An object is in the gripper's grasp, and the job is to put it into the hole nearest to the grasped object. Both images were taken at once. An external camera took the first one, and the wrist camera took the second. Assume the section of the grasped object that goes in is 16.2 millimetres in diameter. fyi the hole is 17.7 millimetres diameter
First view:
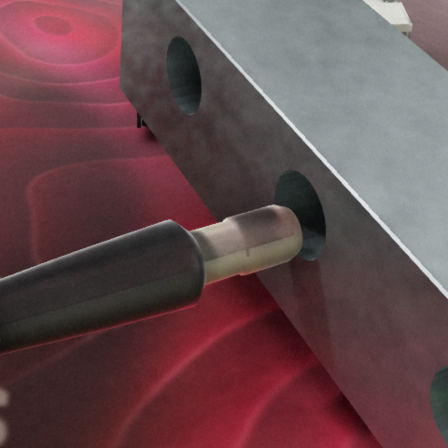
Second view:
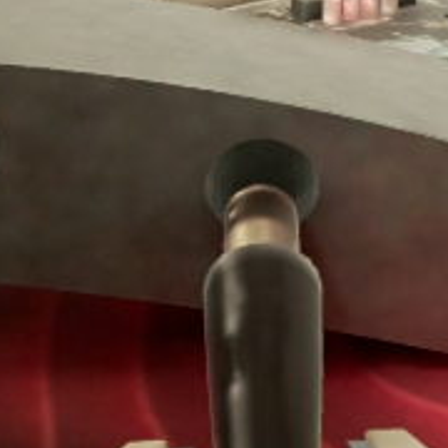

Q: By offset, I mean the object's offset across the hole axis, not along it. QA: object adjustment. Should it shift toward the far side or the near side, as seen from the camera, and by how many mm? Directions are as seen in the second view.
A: Near side, 2.9 mm
